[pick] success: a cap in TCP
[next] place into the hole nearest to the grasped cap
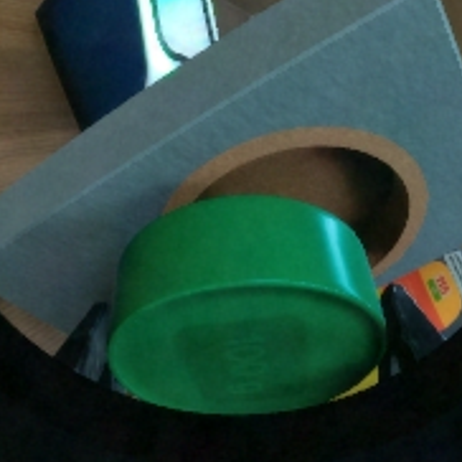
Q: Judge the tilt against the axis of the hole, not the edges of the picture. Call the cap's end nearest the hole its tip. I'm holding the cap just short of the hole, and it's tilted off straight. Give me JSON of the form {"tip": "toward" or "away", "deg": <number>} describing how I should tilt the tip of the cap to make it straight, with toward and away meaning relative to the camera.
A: {"tip": "toward", "deg": 5}

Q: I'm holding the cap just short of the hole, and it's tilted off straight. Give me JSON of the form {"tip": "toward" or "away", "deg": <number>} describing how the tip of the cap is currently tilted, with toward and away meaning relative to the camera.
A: {"tip": "away", "deg": 5}

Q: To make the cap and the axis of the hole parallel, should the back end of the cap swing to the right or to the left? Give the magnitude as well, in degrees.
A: right, 3°

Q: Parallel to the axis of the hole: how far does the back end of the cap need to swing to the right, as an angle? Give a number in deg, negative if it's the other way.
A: 3
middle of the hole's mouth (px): [297, 238]
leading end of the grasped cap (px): [242, 290]
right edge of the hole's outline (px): [409, 213]
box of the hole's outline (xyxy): [177, 146, 409, 303]
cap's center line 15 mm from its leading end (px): [246, 337]
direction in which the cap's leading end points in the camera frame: [-0.06, -0.58, 0.81]
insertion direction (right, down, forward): [-0.12, -0.64, 0.76]
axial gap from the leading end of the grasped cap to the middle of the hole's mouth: 15 mm
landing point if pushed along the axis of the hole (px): [236, 247]
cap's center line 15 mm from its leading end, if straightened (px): [249, 339]
